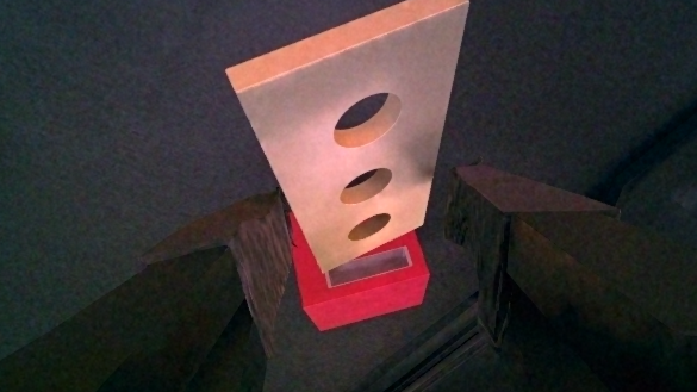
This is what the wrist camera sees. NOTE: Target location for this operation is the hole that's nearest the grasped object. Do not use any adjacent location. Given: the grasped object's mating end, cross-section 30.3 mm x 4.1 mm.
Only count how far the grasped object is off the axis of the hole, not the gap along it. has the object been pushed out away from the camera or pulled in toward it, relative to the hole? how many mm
pulled in toward the camera, 18.4 mm

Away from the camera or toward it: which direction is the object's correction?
Away from the camera.

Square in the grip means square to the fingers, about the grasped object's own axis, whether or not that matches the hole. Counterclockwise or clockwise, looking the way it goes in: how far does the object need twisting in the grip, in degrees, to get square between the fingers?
clockwise, 23 degrees

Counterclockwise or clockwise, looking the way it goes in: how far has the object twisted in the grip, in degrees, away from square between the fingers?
counterclockwise, 23 degrees

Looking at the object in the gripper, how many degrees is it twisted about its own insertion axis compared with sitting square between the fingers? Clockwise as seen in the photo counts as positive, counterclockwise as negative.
-23°

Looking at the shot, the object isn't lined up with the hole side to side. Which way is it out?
Right

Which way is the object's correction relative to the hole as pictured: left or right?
Left

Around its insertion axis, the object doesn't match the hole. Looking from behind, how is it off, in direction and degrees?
Counter-clockwise by 12°

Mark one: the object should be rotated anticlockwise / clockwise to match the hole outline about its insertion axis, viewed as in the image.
clockwise

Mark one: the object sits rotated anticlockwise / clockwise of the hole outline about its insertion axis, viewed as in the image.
anticlockwise
